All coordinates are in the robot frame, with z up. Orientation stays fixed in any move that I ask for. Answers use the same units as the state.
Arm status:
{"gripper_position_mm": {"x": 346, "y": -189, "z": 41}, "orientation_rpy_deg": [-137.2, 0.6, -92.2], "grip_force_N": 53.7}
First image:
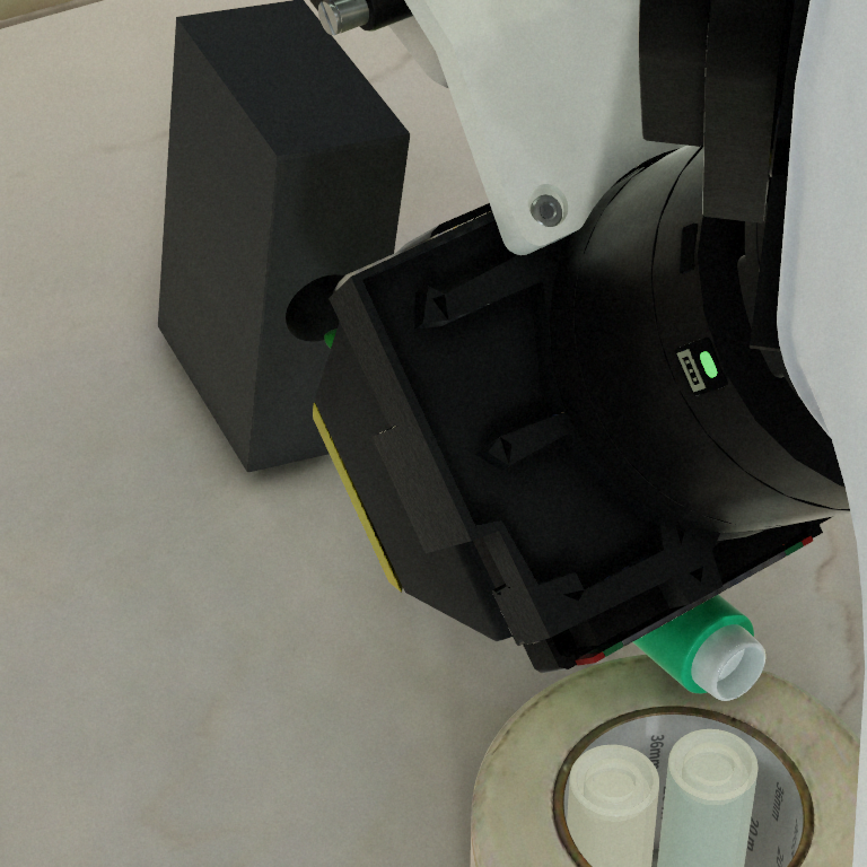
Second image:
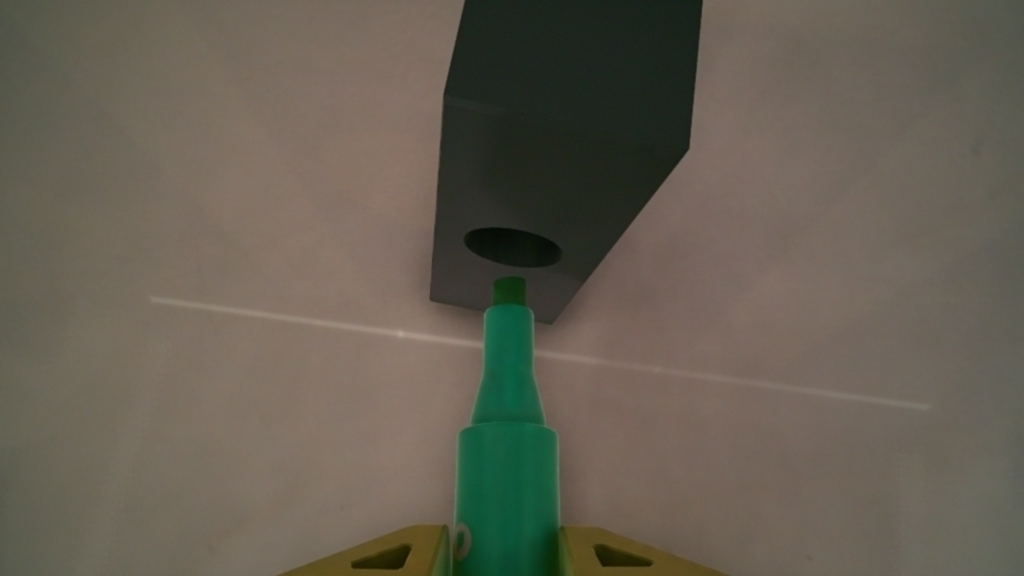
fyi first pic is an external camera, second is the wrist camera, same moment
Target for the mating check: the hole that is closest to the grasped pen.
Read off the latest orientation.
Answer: [-137.2, 0.6, -92.2]
